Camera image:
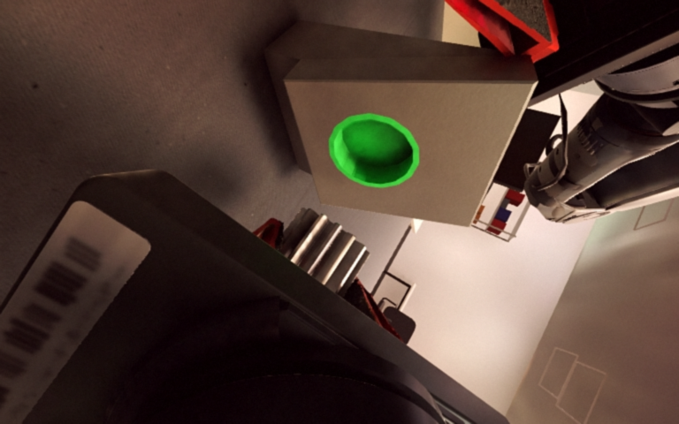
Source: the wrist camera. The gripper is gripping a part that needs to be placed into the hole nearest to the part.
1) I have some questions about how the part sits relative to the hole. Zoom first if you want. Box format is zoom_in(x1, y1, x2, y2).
zoom_in(180, 60, 450, 330)
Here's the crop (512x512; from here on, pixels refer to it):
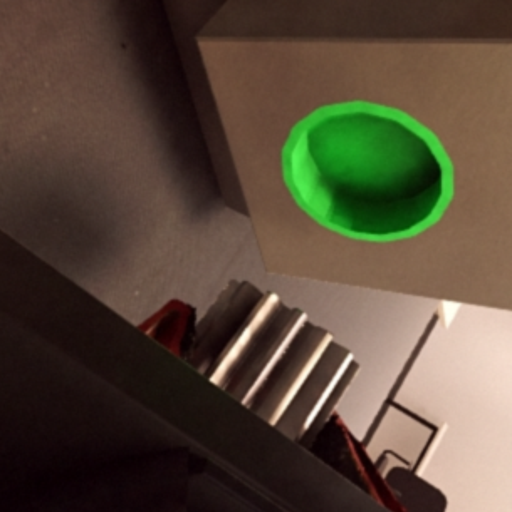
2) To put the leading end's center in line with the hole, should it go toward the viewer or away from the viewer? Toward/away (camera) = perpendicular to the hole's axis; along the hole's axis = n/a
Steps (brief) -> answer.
Leading end at (293, 326), hole at (363, 180)
Gap along the axis ≈ 41.4 mm
Pushed straight in, it lands at (333, 221)
Its miss has a component of 48.1 px away from the viewer
Scale that way ≈ 2.39 px/mm
Offset = 48.1 / 2.39 = 20.1 mm
So: Toward
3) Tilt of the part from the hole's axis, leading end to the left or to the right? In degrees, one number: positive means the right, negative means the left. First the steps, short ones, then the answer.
Leading end at (293, 326)
20 mm back along its center line: (250, 388)
If it were straight, that would be at (269, 392)
The difference has a component of 19.3 px to the left
At about 3.92 px/mm, that's 19.3 / 3.92 = 4.9 mm
Its rear end leans asin(4.9 / 20) = 14° that way, so its leading end points to the right
So: 14
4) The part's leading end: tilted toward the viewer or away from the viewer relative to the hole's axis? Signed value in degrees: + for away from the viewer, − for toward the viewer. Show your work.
If it were straight, the part would be seen about 61° from end-on
It's seen about 79° from end-on
Its rear end leans 79 - 61 = 18° away from the viewer, so its leading end points toward the viewer
So: -18
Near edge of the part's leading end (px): (292, 304)
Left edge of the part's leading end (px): (230, 283)
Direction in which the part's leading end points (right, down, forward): [0.56, -0.79, 0.27]
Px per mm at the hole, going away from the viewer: 2.7
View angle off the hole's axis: 42 deg
